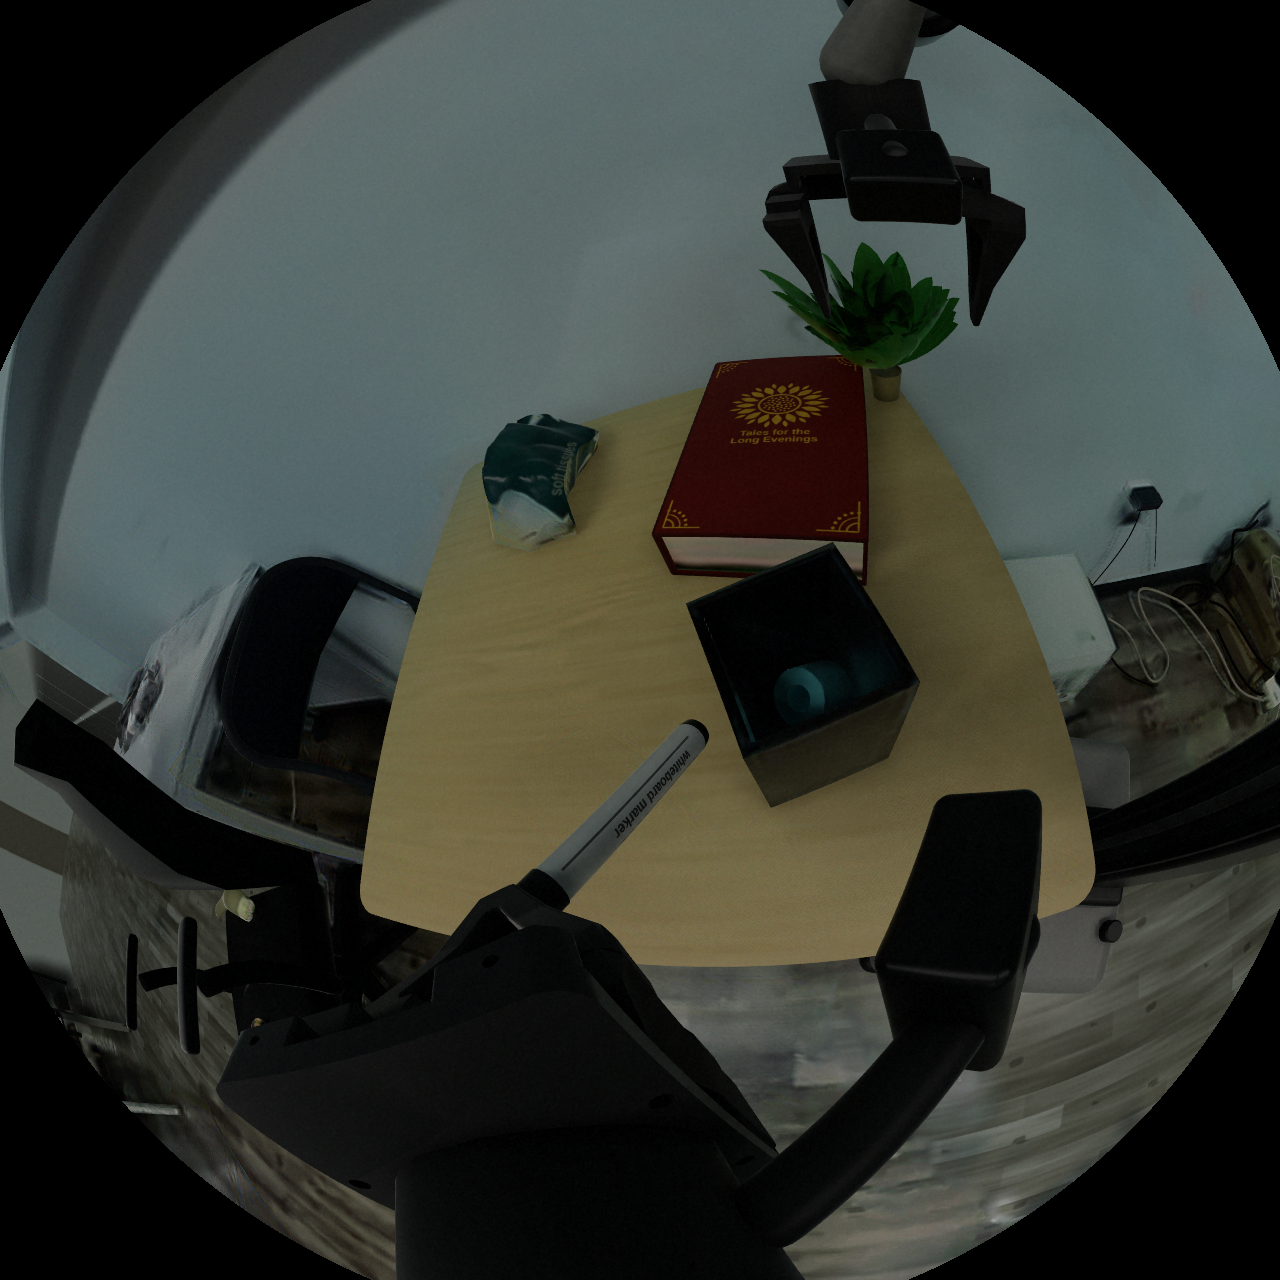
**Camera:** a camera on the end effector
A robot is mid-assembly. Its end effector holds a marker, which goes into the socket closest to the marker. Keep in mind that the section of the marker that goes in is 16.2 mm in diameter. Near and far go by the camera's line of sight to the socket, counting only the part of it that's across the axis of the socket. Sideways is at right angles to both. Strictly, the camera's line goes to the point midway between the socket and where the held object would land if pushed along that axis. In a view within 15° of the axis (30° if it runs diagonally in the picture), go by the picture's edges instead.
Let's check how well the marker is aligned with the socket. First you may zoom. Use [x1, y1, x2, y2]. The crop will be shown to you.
[510, 600, 810, 900]
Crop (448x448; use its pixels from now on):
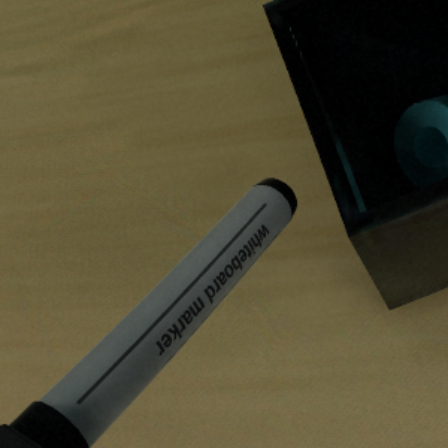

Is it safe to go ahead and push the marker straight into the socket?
Not yet. Swing the marker's rear end 22° up in the image and 8° farther from the camera, pivoting on its leading end. Move the marker 1.0 mm down in the image and 2.8 mm farther from the camera. Then guide it straight in.

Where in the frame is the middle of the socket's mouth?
(430, 147)

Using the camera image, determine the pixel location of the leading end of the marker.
(278, 195)

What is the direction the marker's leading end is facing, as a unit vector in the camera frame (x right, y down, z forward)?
[0.55, -0.39, 0.74]

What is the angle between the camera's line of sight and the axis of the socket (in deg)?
35°

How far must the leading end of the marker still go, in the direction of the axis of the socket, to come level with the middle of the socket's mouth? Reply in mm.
90.7 mm

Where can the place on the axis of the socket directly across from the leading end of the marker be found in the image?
(273, 200)

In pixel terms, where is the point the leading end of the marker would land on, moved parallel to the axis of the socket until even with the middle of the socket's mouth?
(435, 142)

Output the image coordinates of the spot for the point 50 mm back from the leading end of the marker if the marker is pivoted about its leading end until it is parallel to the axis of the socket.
(148, 235)
